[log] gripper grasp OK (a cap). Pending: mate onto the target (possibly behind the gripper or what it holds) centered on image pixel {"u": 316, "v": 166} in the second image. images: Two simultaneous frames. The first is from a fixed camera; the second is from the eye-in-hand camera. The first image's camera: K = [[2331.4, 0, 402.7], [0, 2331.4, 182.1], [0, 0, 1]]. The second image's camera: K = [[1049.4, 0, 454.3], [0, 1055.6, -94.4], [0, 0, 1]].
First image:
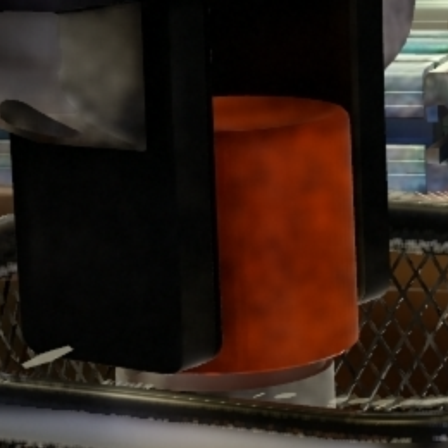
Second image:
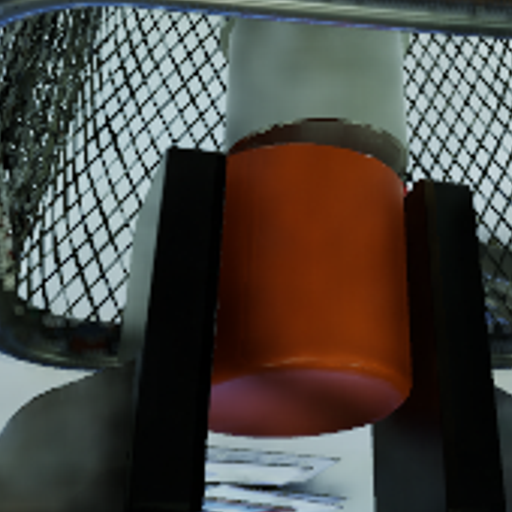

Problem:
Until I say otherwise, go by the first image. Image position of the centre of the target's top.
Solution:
[224, 363]
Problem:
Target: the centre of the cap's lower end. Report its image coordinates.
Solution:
[232, 342]
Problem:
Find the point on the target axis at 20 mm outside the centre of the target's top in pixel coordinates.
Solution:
[217, 184]
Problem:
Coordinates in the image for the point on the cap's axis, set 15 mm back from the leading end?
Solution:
[226, 206]
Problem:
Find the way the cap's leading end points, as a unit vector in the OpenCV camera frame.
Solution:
[0.03, 0.98, 0.18]
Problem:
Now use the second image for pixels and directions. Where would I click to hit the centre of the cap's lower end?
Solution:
[296, 196]
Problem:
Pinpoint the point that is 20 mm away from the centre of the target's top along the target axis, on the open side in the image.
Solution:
[317, 323]
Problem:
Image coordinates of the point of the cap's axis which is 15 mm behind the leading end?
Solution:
[294, 314]
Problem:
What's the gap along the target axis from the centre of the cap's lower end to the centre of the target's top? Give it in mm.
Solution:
3.1 mm
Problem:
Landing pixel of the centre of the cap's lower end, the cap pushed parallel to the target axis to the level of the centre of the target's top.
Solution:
[296, 174]
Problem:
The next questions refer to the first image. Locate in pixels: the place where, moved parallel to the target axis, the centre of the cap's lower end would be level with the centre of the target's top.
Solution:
[233, 369]
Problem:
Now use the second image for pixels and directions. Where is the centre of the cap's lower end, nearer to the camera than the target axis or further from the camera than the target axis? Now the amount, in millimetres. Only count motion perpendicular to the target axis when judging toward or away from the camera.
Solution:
further, 1.9 mm
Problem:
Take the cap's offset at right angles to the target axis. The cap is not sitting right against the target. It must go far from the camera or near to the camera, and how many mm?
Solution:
Near to the camera, by 1.9 mm.
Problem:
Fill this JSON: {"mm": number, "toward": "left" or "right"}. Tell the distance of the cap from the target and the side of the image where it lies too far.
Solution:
{"mm": 2.5, "toward": "left"}
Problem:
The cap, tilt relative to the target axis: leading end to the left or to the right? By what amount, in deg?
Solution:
right, 1 degree
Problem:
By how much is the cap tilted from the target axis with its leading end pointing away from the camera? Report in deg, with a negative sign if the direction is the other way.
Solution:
0
